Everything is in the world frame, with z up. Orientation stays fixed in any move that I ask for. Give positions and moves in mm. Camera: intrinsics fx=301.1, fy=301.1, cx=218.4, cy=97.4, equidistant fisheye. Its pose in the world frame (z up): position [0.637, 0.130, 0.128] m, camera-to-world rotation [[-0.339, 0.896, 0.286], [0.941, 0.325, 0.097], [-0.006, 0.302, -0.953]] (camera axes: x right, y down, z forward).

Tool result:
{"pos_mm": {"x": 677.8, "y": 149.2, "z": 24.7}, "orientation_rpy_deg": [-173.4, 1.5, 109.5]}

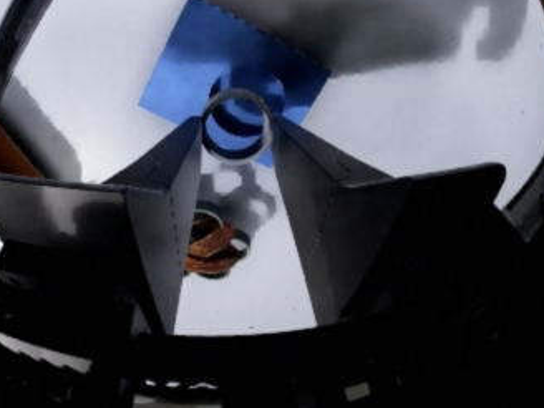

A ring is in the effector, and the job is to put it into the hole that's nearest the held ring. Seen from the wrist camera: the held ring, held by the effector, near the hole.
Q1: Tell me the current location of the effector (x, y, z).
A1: {"x": 677.8, "y": 149.2, "z": 24.7}
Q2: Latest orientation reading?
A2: [-173.4, 1.5, 109.5]
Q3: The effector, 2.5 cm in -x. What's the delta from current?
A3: {"x": -25.0, "y": 0.0, "z": 0.0}
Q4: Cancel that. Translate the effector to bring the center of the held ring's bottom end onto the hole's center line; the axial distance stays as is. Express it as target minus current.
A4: {"x": -7.0, "y": 2.9, "z": 0.0}
